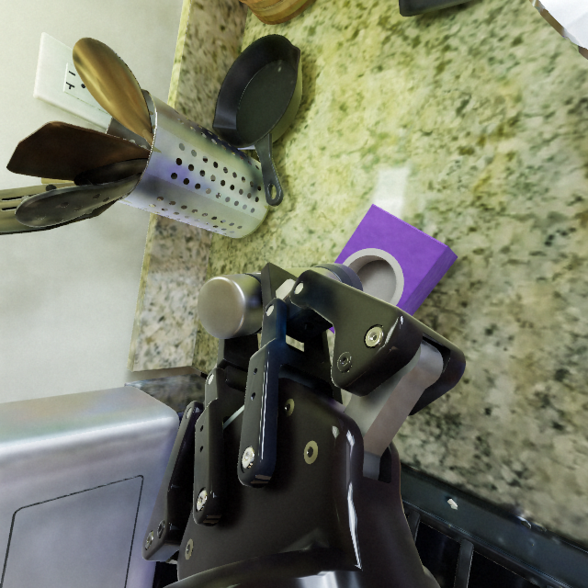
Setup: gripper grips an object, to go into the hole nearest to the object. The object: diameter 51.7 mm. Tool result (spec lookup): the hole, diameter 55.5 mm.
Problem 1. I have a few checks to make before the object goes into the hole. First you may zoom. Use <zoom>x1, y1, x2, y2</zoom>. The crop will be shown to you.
<zoom>110, 170, 410, 470</zoom>
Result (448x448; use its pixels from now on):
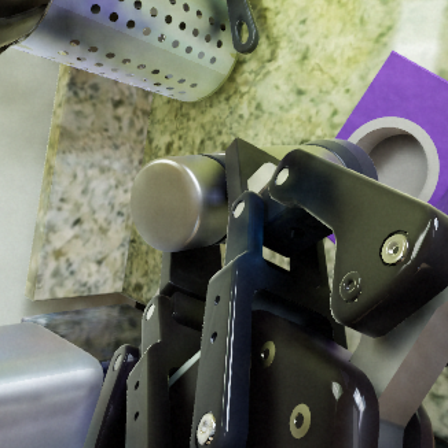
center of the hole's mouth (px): [384, 169]
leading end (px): [335, 184]
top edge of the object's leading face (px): [344, 140]
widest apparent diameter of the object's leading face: 89 px
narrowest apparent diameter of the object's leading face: 83 px
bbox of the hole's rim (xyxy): [345, 126, 428, 213]
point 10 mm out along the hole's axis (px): [378, 168]
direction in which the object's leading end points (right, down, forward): [0.50, -0.05, 0.86]
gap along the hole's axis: 43.9 mm
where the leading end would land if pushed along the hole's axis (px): [368, 190]
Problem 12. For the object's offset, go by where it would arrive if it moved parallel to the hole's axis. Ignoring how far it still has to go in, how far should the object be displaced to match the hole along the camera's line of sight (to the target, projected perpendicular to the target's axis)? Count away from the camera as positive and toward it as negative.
-7.3 mm
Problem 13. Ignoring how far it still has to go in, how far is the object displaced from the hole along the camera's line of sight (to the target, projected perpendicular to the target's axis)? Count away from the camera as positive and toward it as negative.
+7.3 mm
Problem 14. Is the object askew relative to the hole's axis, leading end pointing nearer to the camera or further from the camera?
further
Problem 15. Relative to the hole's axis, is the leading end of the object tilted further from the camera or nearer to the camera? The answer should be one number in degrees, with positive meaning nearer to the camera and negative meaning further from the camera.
-8
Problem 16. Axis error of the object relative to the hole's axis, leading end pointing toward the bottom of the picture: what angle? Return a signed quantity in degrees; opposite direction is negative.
-6
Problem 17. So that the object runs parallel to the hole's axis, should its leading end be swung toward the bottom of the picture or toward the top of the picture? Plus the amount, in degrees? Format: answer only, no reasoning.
6° down
